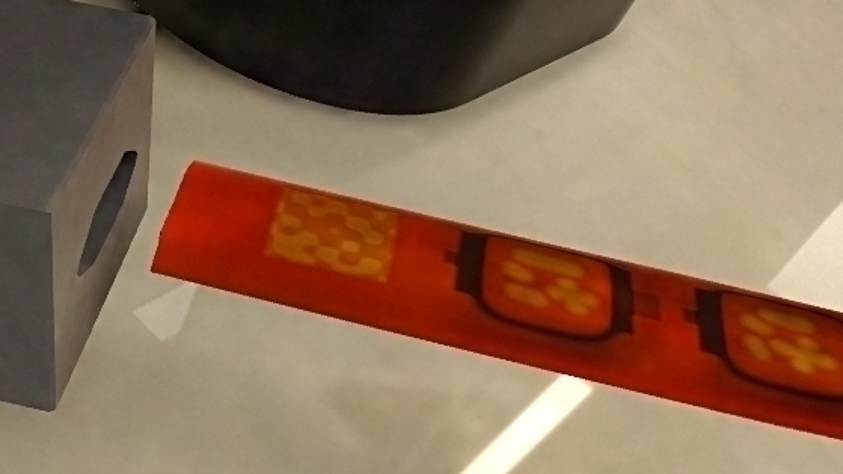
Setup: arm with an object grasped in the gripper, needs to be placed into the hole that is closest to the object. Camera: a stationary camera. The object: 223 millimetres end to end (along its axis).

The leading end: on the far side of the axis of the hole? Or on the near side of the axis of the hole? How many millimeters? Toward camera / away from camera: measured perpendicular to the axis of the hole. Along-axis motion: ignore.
Far side, 1.1 mm
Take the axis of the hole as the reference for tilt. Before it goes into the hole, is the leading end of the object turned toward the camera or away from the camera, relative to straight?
toward
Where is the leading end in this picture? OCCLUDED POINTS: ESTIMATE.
[171, 209]
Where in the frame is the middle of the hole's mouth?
[109, 207]
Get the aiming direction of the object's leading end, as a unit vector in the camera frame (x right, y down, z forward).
[-0.97, -0.24, 0.03]
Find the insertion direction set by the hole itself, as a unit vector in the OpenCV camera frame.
[-0.97, -0.22, 0.08]
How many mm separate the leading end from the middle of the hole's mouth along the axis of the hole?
7.0 mm
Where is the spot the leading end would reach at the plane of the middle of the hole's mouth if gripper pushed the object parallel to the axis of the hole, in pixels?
[113, 197]
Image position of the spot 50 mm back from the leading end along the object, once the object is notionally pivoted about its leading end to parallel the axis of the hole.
[604, 300]
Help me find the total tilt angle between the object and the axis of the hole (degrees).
3.0°
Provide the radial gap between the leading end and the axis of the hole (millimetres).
1.6 mm
